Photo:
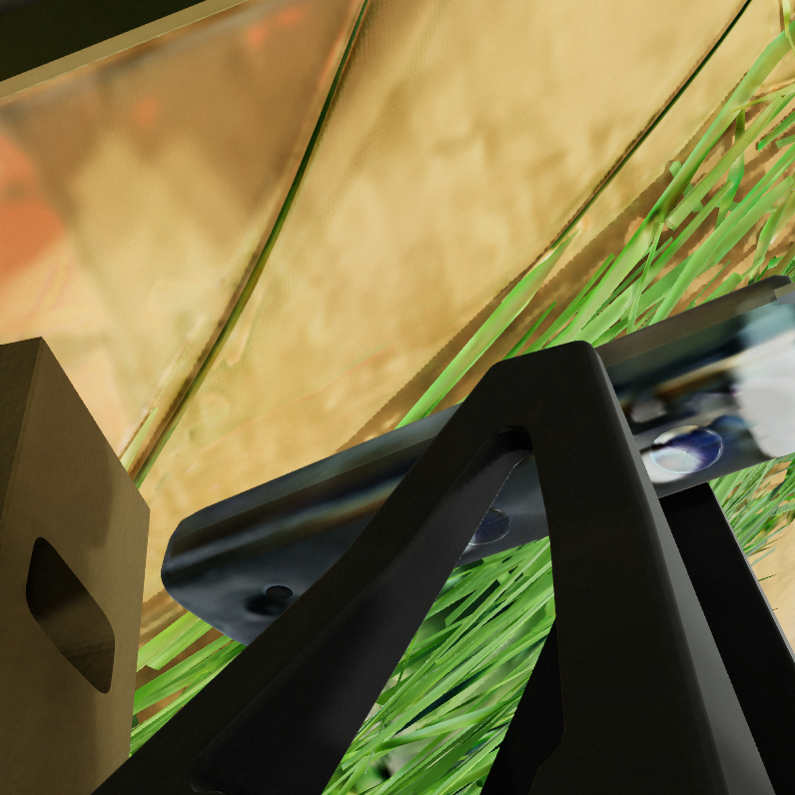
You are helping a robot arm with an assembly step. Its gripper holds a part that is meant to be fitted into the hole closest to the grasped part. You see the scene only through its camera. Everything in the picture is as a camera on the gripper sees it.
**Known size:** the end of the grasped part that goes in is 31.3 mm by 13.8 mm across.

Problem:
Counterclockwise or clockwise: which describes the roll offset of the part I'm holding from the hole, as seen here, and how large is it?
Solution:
Clockwise, 2°.
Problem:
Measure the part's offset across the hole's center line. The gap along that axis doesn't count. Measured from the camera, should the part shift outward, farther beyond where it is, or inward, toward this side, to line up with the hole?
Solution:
Outward
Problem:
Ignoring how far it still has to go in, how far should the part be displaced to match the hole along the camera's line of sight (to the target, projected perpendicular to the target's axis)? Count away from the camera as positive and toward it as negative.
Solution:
+5.4 mm
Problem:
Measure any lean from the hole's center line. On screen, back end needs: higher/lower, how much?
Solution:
Lower, 3°
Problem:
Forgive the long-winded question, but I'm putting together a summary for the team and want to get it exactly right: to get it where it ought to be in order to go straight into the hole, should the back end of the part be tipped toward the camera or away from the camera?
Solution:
Away
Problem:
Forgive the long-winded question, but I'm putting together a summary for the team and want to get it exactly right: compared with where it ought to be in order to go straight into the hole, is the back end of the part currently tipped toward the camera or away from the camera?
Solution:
Toward
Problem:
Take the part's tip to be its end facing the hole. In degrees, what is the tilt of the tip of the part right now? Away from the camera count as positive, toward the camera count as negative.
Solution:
+20°
